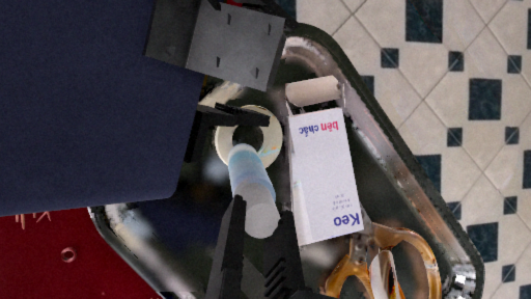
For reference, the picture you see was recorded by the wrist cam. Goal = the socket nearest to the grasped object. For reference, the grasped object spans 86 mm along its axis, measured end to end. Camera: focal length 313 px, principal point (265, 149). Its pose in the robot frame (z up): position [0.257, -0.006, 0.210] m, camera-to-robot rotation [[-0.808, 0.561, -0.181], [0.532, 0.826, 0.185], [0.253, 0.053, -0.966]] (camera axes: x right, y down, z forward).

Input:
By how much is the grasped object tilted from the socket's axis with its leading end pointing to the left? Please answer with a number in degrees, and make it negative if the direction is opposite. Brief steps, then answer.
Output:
Leading end at (242, 158)
50 mm back along its center line: (251, 187)
If it were straight, that would be at (260, 166)
The difference has a component of 8.0 px to the left
At about 1.83 px/mm, that's 8.0 / 1.83 = 4.4 mm
Its rear end leans asin(4.4 / 50) = 5° that way, so its leading end points to the right
=> -5

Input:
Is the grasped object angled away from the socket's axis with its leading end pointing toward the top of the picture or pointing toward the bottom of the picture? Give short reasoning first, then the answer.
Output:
Leading end at (242, 158)
50 mm back along its center line: (251, 187)
If it were straight, that would be at (260, 166)
The difference has a component of 21.6 px toward the bottom of the picture
At about 1.86 px/mm, that's 21.6 / 1.86 = 11.6 mm
Its rear end leans asin(11.6 / 50) = 13° that way, so its leading end points toward the top of the picture
=> Up

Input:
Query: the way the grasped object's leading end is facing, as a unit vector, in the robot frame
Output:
[-0.20, -0.15, -0.97]

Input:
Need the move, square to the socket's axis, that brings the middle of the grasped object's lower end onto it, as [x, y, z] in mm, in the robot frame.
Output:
[-13.0, -7.1, 0.0]

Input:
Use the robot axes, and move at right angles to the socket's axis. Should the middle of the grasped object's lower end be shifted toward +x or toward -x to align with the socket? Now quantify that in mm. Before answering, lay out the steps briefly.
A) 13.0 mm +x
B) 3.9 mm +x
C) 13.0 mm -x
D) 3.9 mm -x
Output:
Move to the right ≈ 7.0 mm, along [-0.84, 0.55, 0.00]
Move toward the bottom of the picture ≈ -13.0 mm, along [0.55, 0.84, 0.00]
x: 7.0 × -0.84 + -13.0 × 0.55 = -13.0 mm
=> C

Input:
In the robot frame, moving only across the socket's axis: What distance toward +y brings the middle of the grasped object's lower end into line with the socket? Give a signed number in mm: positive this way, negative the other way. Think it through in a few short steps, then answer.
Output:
Move to the right ≈ 7.0 mm, along [-0.84, 0.55, 0.00]
Move toward the bottom of the picture ≈ -13.0 mm, along [0.55, 0.84, 0.00]
y: 7.0 × 0.55 + -13.0 × 0.84 = -7.1 mm
=> -7.1

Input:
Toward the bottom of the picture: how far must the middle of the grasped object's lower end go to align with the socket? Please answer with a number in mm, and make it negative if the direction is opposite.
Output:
-13.0

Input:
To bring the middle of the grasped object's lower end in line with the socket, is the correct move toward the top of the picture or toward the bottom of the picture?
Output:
Up

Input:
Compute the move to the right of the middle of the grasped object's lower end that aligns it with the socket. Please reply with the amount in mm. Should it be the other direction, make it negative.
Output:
7.0
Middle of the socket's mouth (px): (250, 139)
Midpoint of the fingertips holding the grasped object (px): (257, 215)
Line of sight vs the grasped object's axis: 19°

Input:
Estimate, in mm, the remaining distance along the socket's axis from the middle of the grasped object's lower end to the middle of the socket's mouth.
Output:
Can't tell exactly when looking along the axis: roughly 0 to 14 mm. A look from the side would help.
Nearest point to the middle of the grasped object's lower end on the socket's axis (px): (252, 139)
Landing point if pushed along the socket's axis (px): (241, 157)
